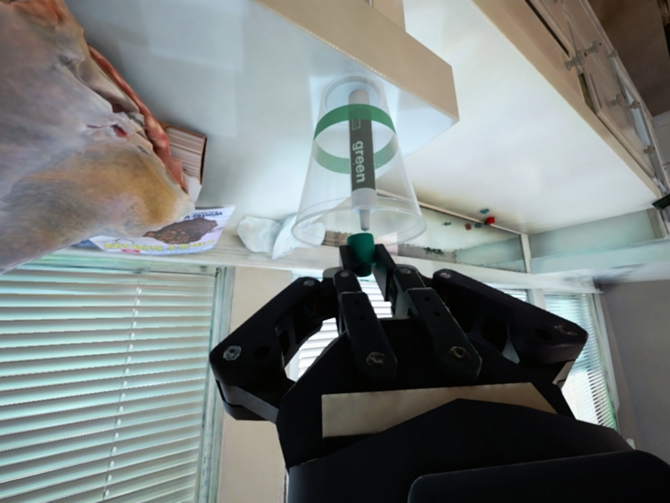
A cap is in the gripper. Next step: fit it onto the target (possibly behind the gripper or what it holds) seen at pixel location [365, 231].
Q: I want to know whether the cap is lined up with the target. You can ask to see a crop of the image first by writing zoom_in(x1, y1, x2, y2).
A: zoom_in(310, 210, 410, 310)
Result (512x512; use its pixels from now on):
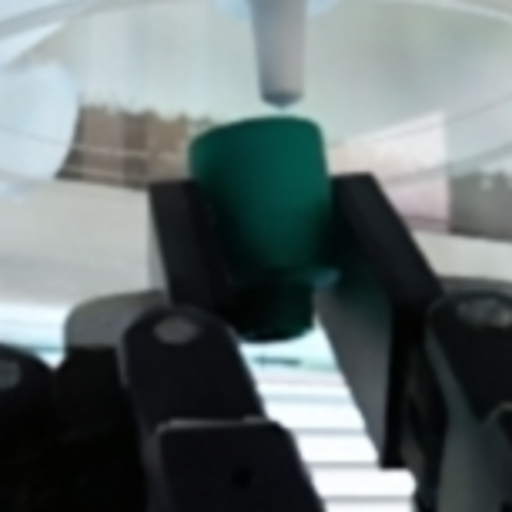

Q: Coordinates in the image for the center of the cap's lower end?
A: (253, 137)

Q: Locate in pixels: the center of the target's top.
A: (282, 108)

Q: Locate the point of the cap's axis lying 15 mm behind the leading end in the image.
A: (264, 245)

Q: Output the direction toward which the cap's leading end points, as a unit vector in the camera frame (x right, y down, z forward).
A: [-0.07, -0.95, 0.30]

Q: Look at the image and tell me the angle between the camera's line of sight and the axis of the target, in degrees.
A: 72.3

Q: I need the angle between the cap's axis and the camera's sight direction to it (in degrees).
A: 69.5

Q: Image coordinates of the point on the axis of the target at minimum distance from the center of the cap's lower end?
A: (283, 130)

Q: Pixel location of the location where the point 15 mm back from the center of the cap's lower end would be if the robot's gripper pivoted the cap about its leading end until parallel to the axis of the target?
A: (258, 247)

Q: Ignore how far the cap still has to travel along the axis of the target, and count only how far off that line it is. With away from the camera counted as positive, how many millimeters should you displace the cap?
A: -2 mm

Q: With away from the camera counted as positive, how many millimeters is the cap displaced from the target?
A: 2 mm

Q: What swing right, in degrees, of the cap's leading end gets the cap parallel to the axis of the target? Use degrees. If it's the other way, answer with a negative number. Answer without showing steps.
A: +3.3

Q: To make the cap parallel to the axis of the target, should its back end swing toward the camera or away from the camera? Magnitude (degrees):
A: 4.0 deg away

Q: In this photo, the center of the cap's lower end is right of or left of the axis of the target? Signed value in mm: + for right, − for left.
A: -4

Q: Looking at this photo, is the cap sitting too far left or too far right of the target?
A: It's sitting too far left.

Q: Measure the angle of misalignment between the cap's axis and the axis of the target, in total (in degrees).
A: 5.1
